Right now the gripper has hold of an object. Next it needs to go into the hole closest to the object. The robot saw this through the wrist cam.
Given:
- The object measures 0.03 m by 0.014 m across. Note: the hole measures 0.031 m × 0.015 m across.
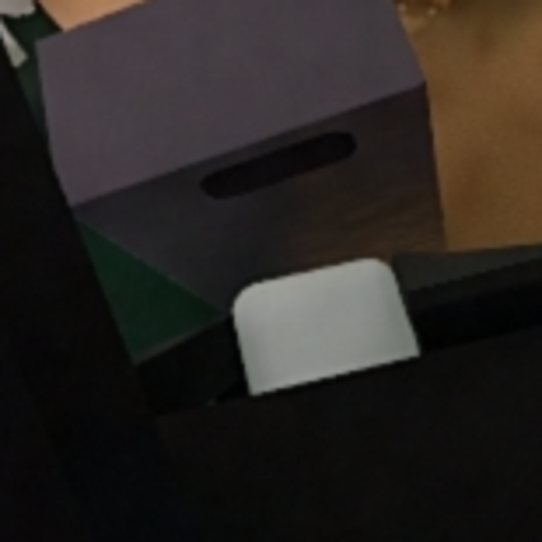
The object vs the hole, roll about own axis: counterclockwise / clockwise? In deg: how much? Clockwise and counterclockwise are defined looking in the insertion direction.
20° clockwise
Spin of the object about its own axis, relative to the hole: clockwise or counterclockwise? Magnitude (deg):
20° clockwise
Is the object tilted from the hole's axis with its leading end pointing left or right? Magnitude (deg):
0°
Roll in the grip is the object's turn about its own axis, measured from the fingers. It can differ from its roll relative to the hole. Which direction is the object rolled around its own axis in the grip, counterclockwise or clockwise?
clockwise
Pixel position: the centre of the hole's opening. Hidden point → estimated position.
[278, 166]
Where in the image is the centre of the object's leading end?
[307, 275]
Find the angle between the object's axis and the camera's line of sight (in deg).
76
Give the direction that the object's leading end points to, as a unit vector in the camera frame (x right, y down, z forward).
[-0.24, -0.86, 0.45]
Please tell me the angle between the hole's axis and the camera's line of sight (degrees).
67
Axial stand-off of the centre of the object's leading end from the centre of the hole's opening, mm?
21.4 mm
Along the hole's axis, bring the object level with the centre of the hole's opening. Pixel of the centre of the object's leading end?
[276, 171]
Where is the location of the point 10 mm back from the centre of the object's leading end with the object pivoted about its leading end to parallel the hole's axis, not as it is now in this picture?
[322, 329]
